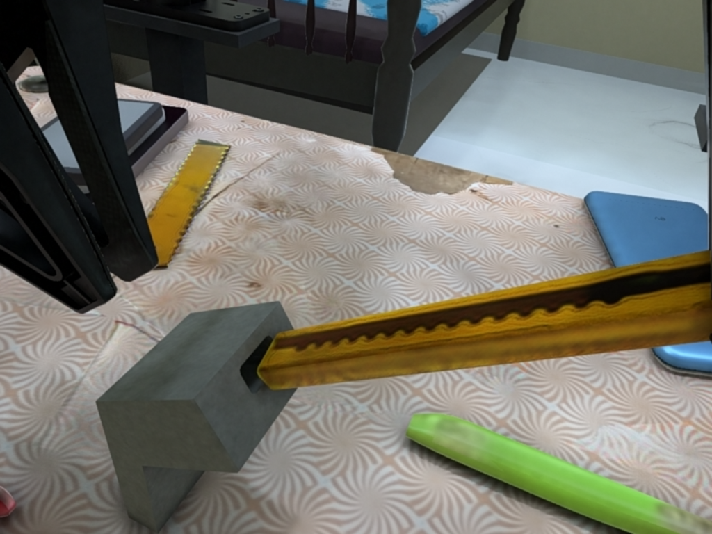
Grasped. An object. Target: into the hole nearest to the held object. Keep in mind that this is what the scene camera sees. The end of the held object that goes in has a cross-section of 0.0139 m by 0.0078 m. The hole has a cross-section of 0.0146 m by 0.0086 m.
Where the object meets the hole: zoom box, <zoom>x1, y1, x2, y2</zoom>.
<zoom>200, 230, 470, 500</zoom>
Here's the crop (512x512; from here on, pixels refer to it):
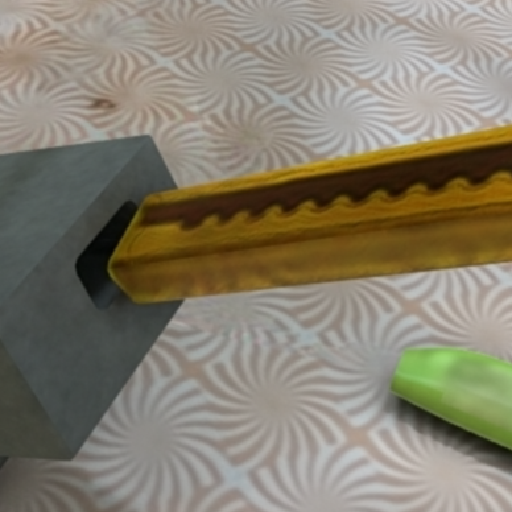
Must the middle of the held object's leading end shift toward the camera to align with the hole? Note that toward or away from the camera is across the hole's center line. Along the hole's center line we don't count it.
yes
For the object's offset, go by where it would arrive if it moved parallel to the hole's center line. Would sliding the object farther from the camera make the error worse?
Yes
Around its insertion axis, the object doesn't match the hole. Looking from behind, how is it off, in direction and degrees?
Counter-clockwise by 10°
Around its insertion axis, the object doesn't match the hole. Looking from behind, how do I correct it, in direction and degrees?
Clockwise by 10°
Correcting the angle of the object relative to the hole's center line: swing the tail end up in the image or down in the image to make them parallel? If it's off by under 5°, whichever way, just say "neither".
neither
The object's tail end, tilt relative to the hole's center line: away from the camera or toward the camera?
toward
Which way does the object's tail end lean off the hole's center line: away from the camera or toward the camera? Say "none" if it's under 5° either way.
none
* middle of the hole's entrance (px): (116, 254)
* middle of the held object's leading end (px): (139, 248)
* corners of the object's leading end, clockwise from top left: (144, 191), (176, 229), (134, 308), (98, 270)
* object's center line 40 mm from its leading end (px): (391, 210)
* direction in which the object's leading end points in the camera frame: [-0.79, 0.20, 0.57]
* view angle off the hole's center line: 48°
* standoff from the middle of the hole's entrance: 1.5 mm
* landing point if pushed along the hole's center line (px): (130, 249)
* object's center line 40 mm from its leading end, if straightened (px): (405, 231)
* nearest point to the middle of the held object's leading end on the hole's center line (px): (125, 253)
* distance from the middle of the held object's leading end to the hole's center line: 2.9 mm
